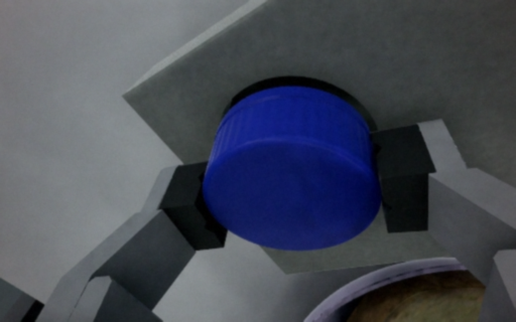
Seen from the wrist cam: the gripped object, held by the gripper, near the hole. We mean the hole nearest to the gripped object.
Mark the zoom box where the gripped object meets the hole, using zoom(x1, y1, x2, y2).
zoom(130, 0, 450, 320)
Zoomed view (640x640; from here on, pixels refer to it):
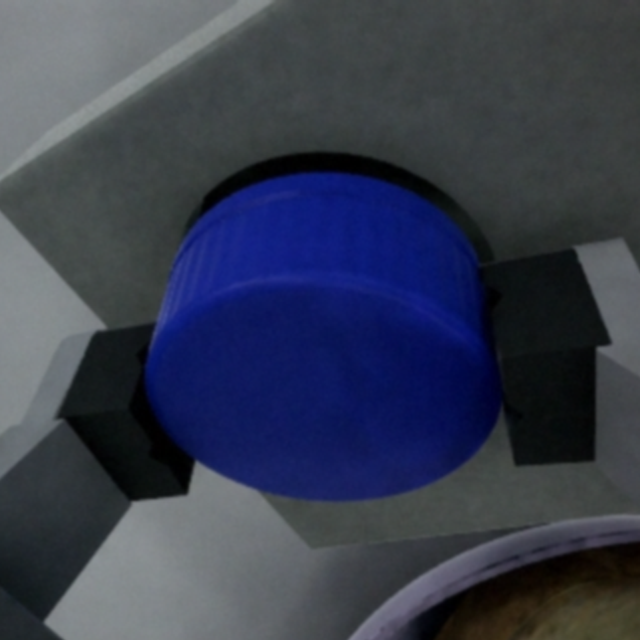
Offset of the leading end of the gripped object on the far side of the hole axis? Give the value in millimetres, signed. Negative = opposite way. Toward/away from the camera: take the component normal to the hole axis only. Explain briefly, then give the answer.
Leading end at (323, 305), hole at (329, 299)
Gap along the axis ≈ 4.8 mm
Pushed straight in, it lands at (329, 283)
Its miss has a component of 15.4 px to the near side
Scale that way ≈ 5.59 px/mm
Offset = 15.4 / 5.59 = 2.8 mm
=> -2.8
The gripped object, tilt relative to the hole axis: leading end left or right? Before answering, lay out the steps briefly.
Leading end at (323, 305)
10 mm back along its center line: (319, 361)
If it were straight, that would be at (309, 358)
The difference has a component of 10.1 px right
At about 8.33 px/mm, that's 10.1 / 8.33 = 1.2 mm
Its tail end leans asin(1.2 / 10) = 7° that way, so its leading end points left
=> left
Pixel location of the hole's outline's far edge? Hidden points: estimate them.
(302, 401)
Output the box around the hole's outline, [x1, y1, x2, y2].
[176, 151, 500, 407]
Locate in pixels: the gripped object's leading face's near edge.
(358, 172)
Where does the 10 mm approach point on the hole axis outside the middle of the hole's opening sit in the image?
(317, 348)
